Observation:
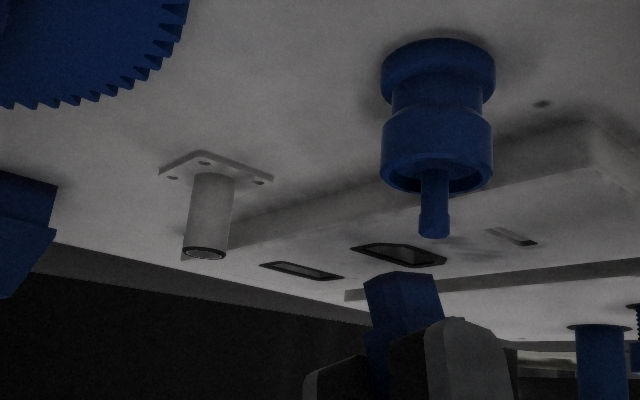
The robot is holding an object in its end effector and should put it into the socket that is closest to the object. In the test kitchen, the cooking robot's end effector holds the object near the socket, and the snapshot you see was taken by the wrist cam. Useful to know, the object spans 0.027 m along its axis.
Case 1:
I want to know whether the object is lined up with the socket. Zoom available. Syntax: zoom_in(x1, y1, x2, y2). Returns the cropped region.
zoom_in(330, 220, 470, 360)
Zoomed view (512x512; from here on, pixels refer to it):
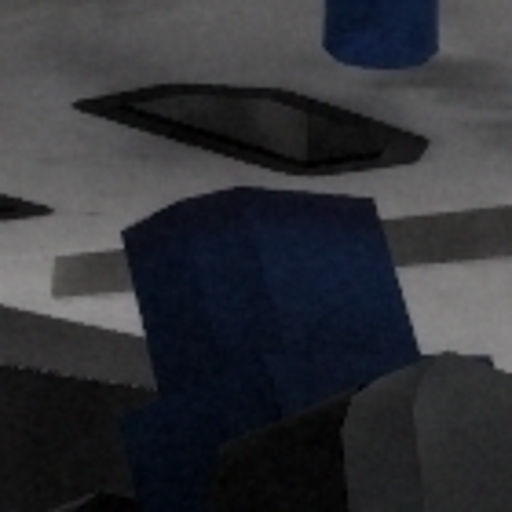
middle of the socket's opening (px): [268, 130]
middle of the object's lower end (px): [262, 214]
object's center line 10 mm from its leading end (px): [304, 371]
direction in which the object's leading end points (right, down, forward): [-0.20, -0.89, 0.42]
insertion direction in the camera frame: [0.08, -0.94, 0.32]
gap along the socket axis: 5.3 mm
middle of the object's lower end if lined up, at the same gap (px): [265, 213]
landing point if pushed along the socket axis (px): [265, 132]

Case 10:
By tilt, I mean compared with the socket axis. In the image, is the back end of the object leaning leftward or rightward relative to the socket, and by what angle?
Rightward, 17°

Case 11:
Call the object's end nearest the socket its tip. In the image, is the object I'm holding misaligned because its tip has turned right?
No

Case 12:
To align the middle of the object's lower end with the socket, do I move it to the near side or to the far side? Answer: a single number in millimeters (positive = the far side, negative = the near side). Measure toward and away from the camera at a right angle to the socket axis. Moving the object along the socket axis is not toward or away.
-0.5

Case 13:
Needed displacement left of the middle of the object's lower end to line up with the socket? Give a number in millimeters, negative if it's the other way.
-0.2

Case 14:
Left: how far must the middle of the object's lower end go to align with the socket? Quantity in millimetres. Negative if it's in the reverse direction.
-0.2

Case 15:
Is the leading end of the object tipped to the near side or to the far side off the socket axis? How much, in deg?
far side, 4°

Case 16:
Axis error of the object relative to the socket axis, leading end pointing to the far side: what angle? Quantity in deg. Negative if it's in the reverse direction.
4
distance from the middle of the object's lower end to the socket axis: 0.5 mm
